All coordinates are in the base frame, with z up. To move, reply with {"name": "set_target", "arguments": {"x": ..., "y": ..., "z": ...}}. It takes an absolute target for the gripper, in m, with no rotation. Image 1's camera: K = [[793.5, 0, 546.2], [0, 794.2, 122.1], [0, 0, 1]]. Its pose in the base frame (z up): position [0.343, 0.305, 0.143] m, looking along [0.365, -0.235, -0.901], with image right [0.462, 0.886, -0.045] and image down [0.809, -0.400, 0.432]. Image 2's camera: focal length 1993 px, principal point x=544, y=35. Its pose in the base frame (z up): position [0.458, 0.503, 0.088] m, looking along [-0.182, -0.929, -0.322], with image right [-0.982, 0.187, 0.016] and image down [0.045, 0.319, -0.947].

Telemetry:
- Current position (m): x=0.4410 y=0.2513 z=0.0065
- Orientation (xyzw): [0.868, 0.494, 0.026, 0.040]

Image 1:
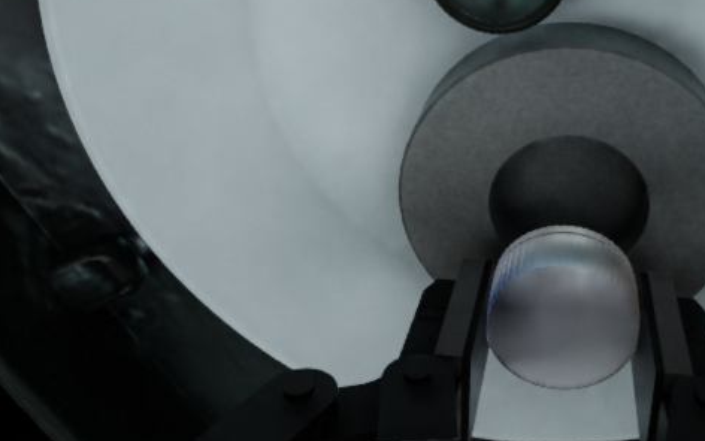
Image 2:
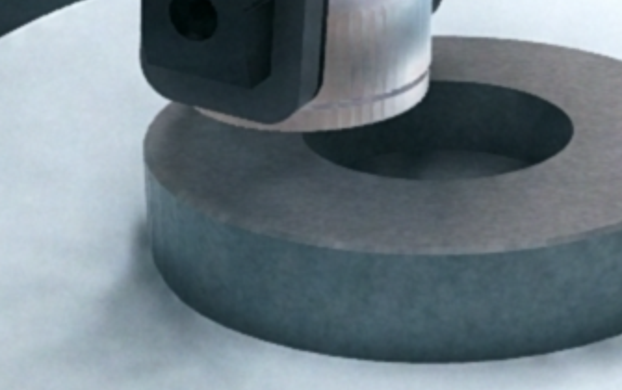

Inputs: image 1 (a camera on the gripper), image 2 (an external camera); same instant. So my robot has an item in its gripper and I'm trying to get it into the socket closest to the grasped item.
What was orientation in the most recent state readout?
[0.868, 0.494, 0.026, 0.040]
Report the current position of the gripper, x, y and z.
x=0.4410 y=0.2513 z=0.0065
